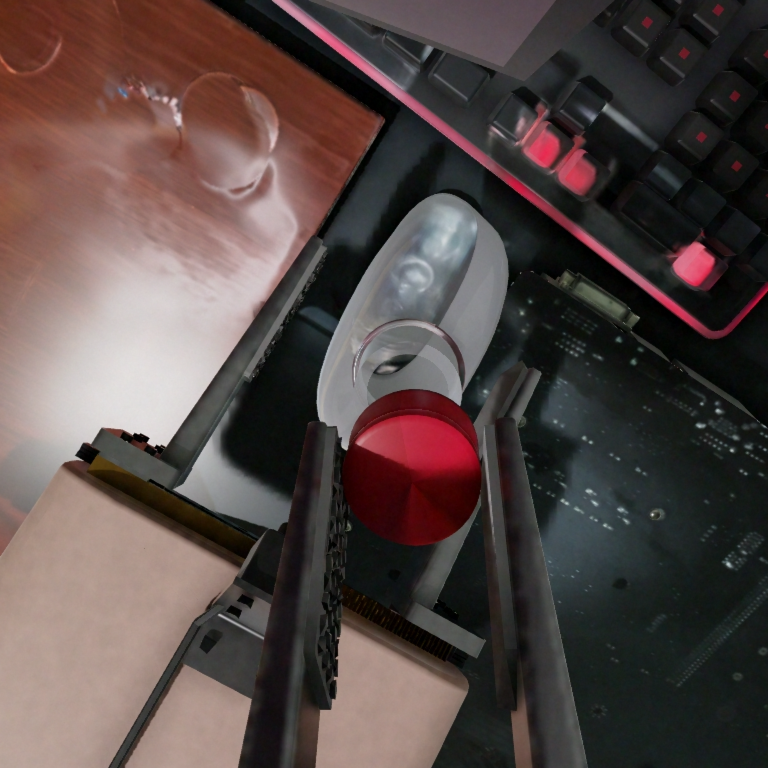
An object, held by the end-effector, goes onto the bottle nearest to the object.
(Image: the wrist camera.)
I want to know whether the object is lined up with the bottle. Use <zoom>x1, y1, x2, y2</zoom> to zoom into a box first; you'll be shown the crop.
<zoom>230, 290, 570, 630</zoom>
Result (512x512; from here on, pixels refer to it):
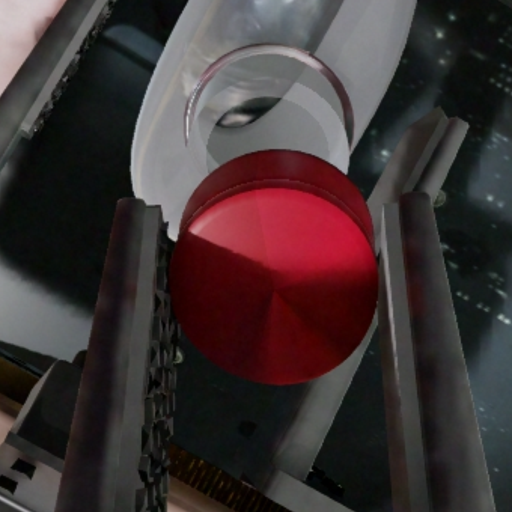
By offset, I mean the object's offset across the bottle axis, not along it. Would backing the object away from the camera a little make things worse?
Yes
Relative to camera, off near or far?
Far
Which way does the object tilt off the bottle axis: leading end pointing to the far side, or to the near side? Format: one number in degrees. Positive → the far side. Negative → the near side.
0
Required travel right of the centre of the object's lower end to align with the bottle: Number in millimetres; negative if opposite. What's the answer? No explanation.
-1.8
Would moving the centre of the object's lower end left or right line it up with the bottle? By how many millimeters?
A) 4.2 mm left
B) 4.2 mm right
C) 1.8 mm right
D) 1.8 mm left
D
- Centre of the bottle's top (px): (267, 156)
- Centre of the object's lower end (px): (277, 243)
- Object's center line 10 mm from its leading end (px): (275, 268)
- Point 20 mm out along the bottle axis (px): (265, 198)
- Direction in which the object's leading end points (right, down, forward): [0.06, -0.27, 0.96]
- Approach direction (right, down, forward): [0.04, -0.27, 0.96]
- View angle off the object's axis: 21°
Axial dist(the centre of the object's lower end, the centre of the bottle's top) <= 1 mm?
No
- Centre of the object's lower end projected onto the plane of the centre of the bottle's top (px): (277, 236)
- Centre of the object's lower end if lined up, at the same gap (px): (267, 163)
